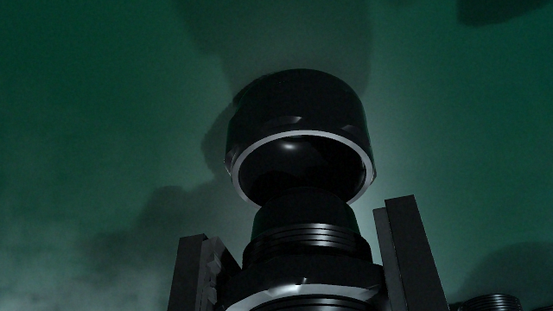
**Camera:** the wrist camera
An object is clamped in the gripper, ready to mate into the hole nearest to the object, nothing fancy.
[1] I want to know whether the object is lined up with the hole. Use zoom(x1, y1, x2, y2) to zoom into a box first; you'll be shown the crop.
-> zoom(170, 1, 480, 311)
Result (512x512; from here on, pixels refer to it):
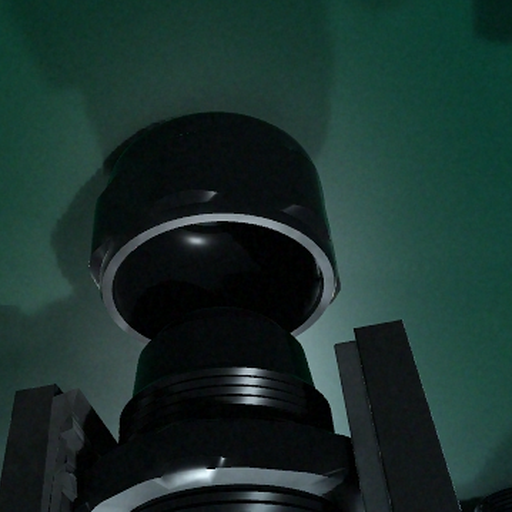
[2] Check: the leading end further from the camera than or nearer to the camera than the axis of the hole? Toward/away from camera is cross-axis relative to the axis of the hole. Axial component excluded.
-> further
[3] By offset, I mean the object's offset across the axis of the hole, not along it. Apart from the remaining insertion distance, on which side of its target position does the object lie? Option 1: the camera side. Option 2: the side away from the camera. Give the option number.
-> 2
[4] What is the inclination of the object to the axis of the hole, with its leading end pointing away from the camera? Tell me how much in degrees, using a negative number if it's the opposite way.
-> 0
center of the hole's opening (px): (217, 293)
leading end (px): (219, 342)
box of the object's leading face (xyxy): [152, 301, 287, 378]
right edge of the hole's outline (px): (321, 289)
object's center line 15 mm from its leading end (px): (225, 424)
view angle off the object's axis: 56°
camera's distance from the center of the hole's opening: 12.0 cm
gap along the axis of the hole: 4 mm
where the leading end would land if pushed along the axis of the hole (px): (219, 324)
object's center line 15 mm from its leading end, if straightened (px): (224, 424)
